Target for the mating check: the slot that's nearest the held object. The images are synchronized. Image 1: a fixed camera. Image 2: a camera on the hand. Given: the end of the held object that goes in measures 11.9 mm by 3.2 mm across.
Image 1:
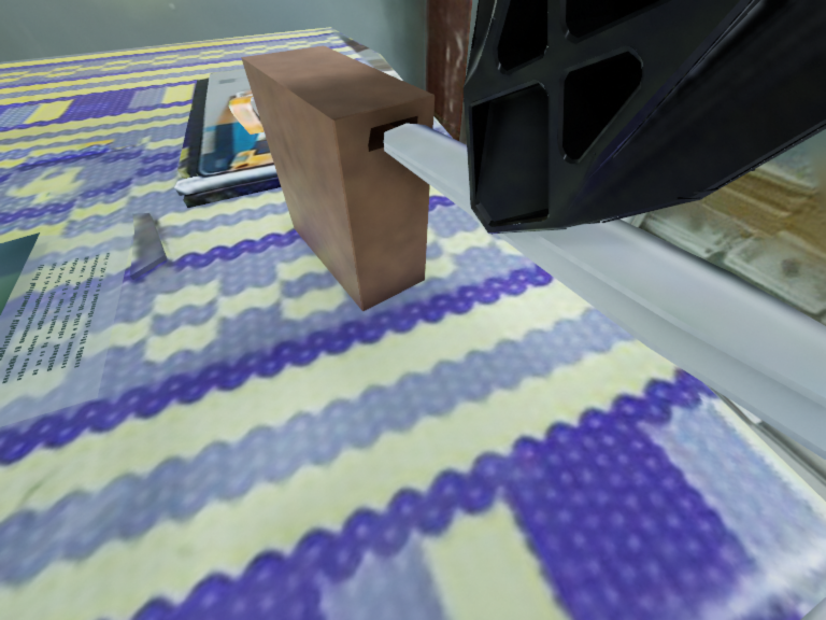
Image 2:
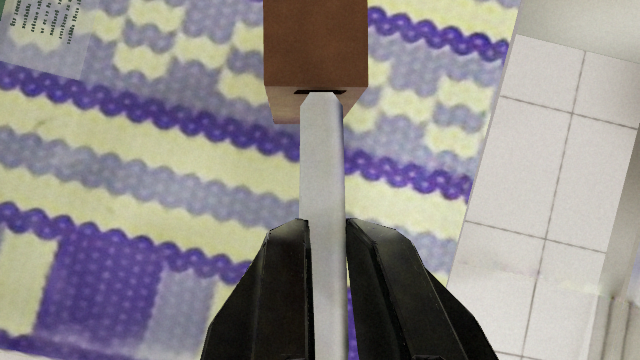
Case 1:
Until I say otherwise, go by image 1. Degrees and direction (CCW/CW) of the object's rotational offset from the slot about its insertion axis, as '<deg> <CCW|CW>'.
6.2 CCW
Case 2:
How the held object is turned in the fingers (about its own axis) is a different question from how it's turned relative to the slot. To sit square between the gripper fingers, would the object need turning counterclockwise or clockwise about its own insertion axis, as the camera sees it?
Clockwise
